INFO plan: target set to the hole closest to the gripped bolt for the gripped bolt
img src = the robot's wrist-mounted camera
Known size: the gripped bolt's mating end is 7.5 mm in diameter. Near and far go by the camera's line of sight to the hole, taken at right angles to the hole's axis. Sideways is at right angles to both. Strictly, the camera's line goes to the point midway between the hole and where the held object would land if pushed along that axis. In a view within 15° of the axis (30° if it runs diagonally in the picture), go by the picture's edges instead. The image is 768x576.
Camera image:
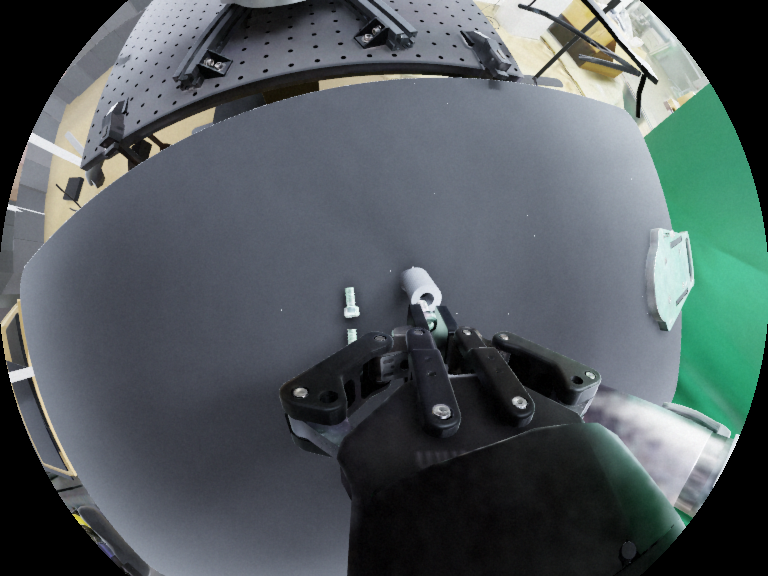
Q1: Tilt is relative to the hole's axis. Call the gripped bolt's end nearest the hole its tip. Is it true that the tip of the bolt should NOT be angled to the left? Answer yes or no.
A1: no
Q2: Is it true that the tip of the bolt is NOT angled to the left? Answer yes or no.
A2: yes
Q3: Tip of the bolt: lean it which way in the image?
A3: Left
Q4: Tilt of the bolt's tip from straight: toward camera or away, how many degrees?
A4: Toward, 4°
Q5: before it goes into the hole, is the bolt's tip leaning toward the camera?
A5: yes
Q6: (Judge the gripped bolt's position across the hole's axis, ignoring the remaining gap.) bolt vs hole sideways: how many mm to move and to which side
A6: 4.9 mm, right
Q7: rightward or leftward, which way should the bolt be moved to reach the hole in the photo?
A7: rightward
